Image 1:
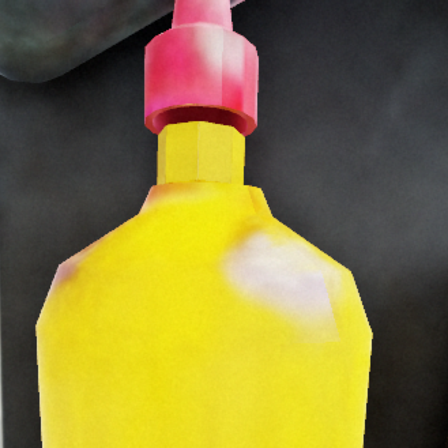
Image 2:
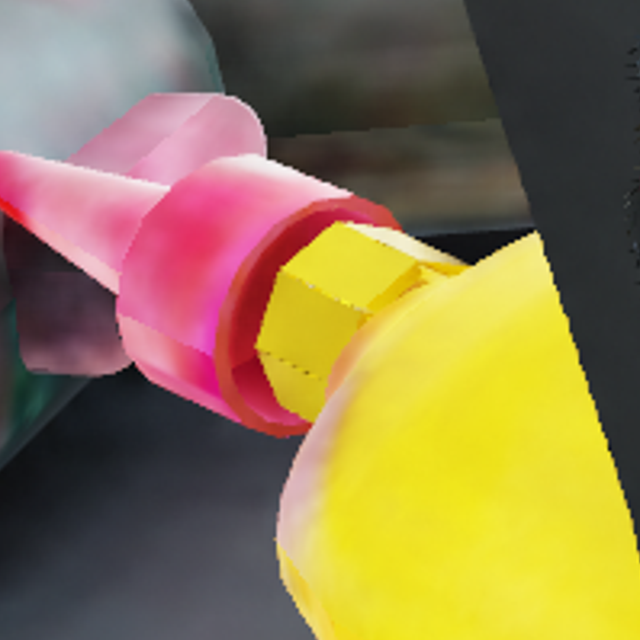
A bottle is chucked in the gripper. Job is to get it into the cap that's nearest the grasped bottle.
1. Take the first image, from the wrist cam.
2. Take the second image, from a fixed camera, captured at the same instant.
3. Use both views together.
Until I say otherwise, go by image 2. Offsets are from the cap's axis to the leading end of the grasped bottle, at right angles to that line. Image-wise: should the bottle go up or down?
Down
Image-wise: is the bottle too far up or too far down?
Too far up
